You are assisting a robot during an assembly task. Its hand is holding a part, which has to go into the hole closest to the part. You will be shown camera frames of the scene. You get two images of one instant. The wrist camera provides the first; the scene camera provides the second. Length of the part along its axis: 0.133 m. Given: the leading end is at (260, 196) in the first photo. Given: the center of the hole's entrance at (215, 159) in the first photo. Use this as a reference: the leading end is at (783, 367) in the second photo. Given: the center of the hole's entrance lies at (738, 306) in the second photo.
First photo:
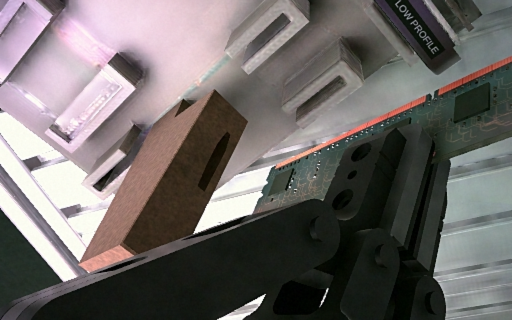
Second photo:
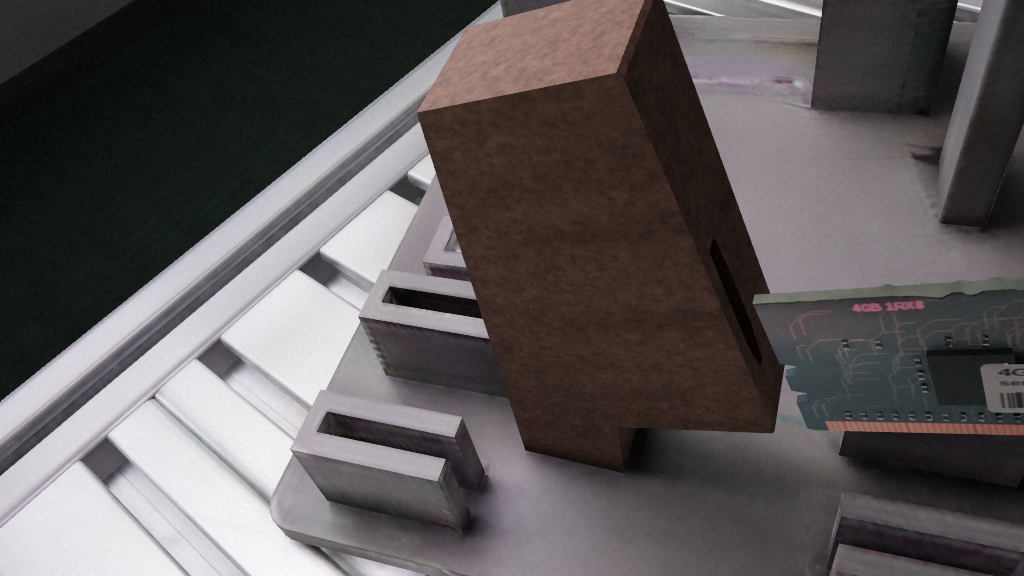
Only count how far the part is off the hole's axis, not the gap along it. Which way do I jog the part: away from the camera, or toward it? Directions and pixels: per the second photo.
away
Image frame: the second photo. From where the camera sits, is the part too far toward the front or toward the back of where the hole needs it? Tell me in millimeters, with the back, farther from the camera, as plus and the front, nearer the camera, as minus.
-19 mm
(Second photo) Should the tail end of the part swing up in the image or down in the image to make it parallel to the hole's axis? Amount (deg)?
1 degree down
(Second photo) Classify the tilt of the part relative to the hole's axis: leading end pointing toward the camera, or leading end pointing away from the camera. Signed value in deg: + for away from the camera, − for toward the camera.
+1
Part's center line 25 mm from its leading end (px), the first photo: (308, 176)
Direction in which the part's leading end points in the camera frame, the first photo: [-0.65, 0.33, 0.68]
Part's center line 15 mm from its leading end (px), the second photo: (897, 365)
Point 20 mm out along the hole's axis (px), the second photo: (864, 302)
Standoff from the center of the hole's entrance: 12 mm
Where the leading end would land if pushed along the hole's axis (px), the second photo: (702, 367)
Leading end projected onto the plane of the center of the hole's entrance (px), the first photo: (241, 204)
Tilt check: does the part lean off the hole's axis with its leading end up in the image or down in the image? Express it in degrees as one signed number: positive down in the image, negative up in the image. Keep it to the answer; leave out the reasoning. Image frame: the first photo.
-1
